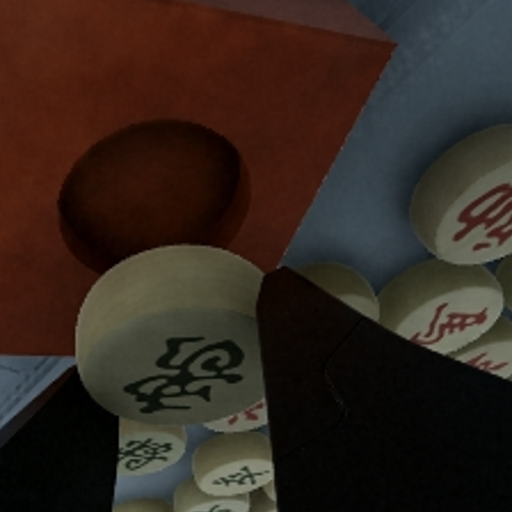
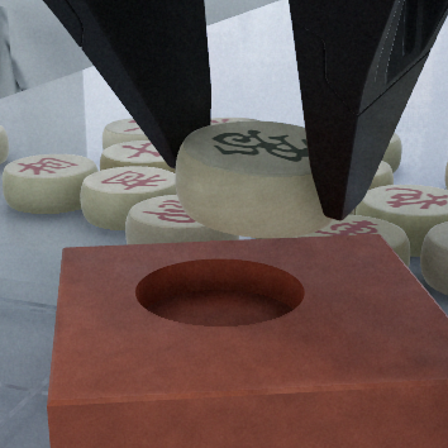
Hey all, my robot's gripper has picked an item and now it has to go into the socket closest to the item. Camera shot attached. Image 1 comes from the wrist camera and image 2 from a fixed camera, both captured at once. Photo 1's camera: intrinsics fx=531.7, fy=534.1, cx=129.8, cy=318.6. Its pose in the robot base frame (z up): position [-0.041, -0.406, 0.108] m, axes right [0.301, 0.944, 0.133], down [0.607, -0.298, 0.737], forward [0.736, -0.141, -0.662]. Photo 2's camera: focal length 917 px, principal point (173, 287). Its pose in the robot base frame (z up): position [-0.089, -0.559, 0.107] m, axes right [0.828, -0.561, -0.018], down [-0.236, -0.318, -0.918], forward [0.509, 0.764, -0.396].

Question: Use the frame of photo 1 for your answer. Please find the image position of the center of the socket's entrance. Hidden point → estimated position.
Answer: (155, 212)
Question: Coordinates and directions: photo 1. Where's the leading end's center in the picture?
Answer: (177, 315)
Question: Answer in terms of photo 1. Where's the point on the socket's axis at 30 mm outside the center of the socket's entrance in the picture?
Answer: (187, 330)
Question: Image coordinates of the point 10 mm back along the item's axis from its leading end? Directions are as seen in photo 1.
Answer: (182, 359)
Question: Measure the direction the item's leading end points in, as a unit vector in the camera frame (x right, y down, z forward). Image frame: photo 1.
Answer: [-0.03, -0.75, 0.66]
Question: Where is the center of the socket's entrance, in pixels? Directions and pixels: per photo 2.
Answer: (219, 289)
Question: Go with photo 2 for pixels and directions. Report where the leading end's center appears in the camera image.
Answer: (258, 204)
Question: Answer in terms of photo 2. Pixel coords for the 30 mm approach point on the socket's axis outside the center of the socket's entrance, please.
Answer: (219, 157)
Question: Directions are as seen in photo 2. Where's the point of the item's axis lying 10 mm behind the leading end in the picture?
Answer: (262, 161)
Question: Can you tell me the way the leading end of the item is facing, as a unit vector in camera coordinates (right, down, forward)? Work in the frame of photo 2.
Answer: [-0.03, 0.88, 0.48]
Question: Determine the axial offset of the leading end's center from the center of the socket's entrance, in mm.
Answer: 18.3
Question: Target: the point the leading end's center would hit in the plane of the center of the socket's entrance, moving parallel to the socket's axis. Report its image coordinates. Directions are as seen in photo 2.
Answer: (257, 282)
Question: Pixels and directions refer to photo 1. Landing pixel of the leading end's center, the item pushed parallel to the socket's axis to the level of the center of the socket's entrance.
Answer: (160, 249)
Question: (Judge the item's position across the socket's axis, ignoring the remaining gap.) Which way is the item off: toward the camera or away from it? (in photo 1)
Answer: Away from the camera, 9.5 mm.
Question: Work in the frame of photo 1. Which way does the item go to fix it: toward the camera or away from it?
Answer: Toward the camera, 9.5 mm.
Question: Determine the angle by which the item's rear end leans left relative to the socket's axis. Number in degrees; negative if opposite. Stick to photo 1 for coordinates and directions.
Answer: 6
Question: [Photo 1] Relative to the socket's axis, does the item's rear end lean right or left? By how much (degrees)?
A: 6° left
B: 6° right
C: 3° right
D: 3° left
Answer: A
